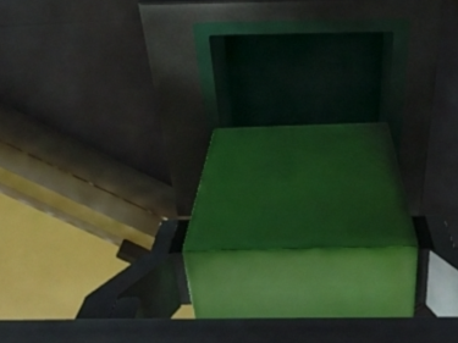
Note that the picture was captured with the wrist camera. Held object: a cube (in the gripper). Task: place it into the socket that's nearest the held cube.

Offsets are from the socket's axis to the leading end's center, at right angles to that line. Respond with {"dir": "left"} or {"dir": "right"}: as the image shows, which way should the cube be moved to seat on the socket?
{"dir": "left"}
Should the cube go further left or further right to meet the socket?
left
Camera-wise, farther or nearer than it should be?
Farther
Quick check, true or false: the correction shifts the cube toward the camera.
True
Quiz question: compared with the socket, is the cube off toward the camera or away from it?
Away from it
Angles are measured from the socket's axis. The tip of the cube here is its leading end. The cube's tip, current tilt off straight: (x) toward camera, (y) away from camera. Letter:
y
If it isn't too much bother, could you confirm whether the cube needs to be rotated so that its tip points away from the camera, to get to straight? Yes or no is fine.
No
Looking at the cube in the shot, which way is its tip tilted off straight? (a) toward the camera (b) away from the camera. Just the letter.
b
